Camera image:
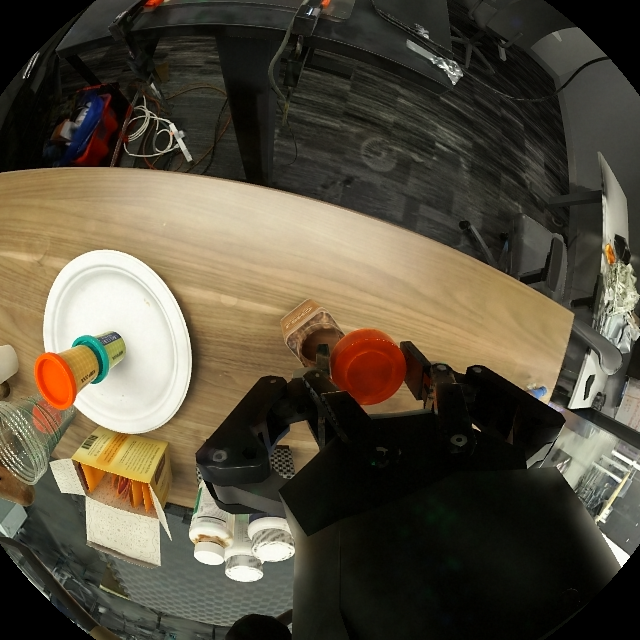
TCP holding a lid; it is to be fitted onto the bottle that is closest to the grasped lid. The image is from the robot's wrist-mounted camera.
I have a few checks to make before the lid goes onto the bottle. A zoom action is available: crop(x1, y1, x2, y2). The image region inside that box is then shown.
crop(270, 290, 410, 430)
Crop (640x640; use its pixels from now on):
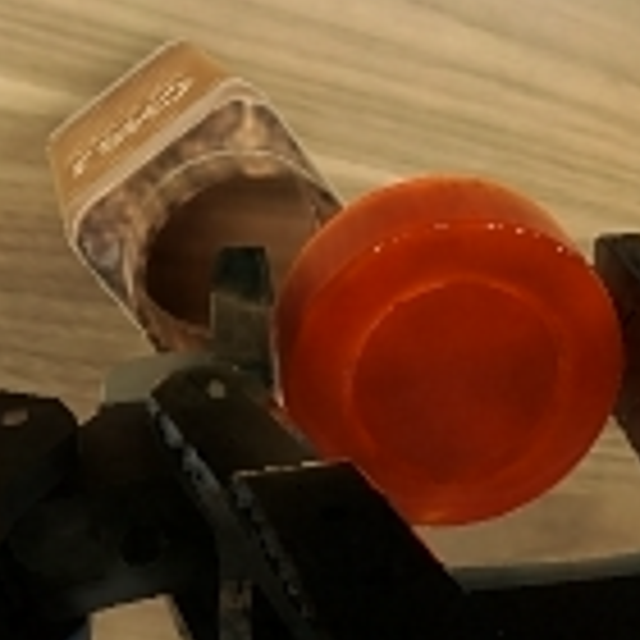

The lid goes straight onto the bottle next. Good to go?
No. Swing the lid's rear end 10 deg to the right and 5 deg toward the top of the picture, pivoting on its leading end. Shift the lid 18.7 mm to the left and 1.7 mm toward the bottom of the picture. Then guide it straight on.
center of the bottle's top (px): (251, 282)
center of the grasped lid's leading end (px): (435, 331)
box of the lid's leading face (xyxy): [273, 175, 592, 471]
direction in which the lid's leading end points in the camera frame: [-0.02, -0.27, 0.96]
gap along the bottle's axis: 32.8 mm
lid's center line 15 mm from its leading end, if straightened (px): (476, 369)
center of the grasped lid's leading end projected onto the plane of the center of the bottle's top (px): (365, 265)
